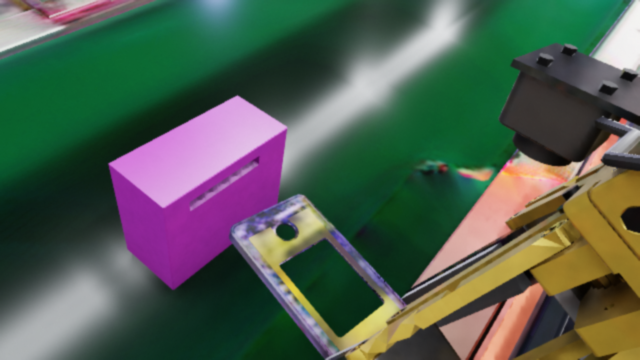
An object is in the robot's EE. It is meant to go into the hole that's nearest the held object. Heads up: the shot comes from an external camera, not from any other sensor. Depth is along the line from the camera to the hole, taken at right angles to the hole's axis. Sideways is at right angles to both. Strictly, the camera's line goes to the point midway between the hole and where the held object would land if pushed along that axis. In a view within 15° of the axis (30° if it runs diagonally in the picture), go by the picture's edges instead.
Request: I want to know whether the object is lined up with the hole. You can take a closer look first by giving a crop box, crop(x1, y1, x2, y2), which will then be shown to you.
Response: crop(150, 30, 480, 360)
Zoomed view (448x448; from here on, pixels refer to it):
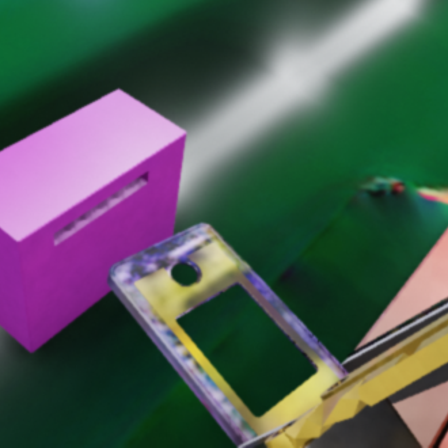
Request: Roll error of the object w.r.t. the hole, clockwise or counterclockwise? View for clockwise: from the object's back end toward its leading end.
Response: Clockwise
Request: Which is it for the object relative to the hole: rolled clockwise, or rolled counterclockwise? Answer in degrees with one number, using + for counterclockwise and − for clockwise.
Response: -5.2
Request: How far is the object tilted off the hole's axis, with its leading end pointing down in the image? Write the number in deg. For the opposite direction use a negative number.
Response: -11.4
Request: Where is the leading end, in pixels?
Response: [156, 246]
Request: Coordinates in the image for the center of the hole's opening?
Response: [104, 206]
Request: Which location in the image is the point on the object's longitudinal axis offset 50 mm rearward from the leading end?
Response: [238, 340]
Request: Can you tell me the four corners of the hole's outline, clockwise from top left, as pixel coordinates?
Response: [53, 233], [148, 170], [147, 183], [54, 246]
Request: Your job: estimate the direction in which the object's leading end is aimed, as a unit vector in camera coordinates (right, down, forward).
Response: [-0.64, -0.66, 0.38]
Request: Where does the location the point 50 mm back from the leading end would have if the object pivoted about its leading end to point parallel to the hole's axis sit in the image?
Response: [256, 320]
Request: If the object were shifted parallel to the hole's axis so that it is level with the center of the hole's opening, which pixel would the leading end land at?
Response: [103, 207]
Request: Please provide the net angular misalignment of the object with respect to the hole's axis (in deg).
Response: 11.4°
